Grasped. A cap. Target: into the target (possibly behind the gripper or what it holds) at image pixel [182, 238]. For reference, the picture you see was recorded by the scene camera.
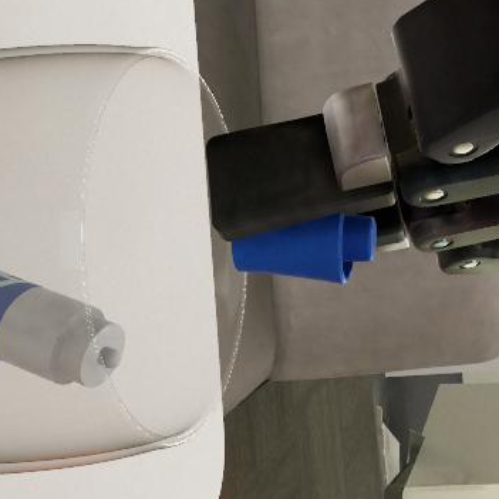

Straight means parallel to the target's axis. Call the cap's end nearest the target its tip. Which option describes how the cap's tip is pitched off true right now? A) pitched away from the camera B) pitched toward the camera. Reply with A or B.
B

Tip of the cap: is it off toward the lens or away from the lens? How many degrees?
Toward the lens, 3°

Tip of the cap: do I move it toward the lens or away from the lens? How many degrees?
Away from the lens, 3°

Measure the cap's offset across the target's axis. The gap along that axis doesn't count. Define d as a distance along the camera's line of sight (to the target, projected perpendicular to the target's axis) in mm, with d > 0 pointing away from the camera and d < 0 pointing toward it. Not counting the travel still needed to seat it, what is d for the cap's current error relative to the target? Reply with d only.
5.2

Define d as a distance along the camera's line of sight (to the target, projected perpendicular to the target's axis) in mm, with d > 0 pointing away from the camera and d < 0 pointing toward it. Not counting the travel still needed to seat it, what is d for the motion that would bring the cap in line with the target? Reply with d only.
-5.2

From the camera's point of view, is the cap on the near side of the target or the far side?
The far side.

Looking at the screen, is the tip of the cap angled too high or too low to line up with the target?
Too high

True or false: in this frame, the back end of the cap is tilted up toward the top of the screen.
False
